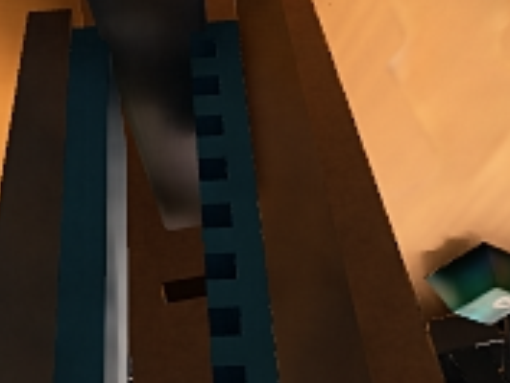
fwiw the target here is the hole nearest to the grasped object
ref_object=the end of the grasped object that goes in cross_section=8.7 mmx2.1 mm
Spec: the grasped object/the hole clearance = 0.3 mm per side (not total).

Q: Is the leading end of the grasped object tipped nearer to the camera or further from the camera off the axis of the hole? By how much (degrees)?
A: 4° further
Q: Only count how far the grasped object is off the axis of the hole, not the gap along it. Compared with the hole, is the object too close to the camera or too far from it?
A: Too close
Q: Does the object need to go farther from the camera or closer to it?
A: Farther from the camera, by 2.6 mm.
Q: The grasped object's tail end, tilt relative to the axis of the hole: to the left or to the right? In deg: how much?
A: 1° right
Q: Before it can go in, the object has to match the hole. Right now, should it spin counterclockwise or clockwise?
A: counterclockwise
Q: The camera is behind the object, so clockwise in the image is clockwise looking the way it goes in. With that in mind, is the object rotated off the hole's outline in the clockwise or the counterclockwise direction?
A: It's rotated off in the clockwise direction.
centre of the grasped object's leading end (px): (189, 221)
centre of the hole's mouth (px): (202, 286)
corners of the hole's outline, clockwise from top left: (160, 283), (239, 268), (243, 289), (164, 303)
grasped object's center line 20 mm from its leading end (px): (172, 116)
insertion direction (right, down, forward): [0.17, 0.66, 0.73]
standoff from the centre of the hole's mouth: 18.3 mm
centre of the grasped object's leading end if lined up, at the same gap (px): (185, 200)
